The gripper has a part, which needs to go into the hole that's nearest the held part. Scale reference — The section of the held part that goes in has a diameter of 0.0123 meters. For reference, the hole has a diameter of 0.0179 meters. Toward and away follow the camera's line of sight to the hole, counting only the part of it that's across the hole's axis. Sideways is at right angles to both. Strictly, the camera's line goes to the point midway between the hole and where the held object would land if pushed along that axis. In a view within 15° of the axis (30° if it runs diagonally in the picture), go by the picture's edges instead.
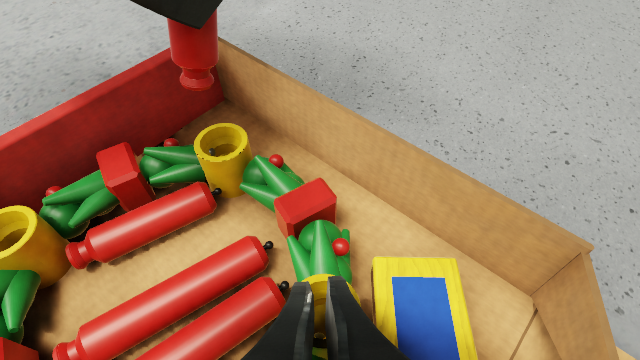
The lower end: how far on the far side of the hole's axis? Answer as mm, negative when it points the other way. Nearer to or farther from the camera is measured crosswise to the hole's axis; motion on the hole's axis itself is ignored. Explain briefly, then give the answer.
Lower end at (197, 83), hole at (220, 141)
Gap along the axis ≈ 32.2 mm
Pushed straight in, it lands at (217, 142)
Its miss has a component of 0.9 px to the near side
Scale that way ≈ 1.58 px/mm
Offset = 0.9 / 1.58 = 0.6 mm
Answer: -0.6
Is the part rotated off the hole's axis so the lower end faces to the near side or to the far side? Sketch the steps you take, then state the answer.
If it were straight, the part would be seen about 55° from end-on
It's seen about 61° from end-on
Its top leans 61 - 55 = 6° to the far side, so its lower end points to the near side
Answer: Near side
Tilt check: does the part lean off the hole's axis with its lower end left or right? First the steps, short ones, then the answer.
Lower end at (197, 83)
10 mm back along its center line: (195, 58)
If it were straight, that would be at (189, 60)
The difference has a component of 6.3 px right
At about 2.88 px/mm, that's 6.3 / 2.88 = 2.2 mm
Its top leans asin(2.2 / 10) = 13° that way, so its lower end points left
Answer: Left
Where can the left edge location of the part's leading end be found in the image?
(180, 84)
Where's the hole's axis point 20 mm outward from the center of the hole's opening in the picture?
(209, 106)
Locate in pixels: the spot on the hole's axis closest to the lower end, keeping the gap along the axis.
(201, 82)
